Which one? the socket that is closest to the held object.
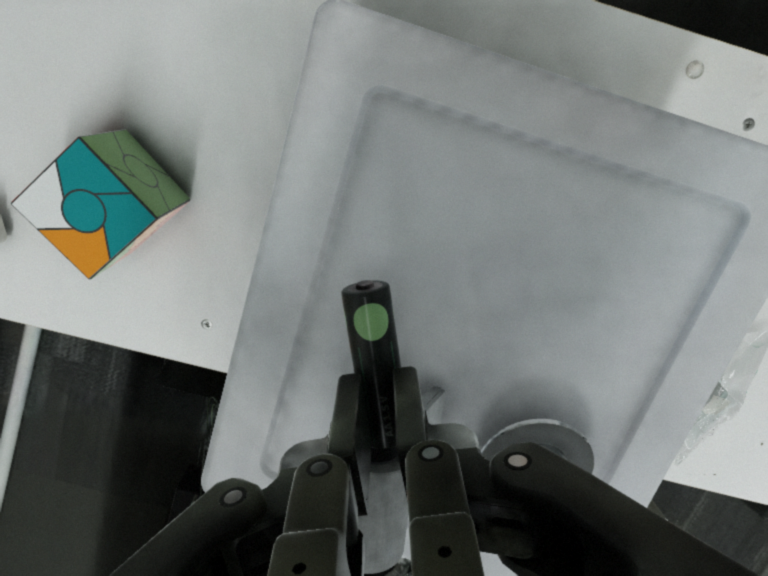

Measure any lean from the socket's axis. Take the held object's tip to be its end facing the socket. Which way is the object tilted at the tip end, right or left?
Right
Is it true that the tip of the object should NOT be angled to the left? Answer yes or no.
no
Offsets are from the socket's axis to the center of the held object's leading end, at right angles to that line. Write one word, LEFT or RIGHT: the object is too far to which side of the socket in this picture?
RIGHT
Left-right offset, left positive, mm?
-4 mm
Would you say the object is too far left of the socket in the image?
No
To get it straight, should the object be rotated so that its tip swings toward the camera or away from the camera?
Away from the camera
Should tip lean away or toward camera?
away
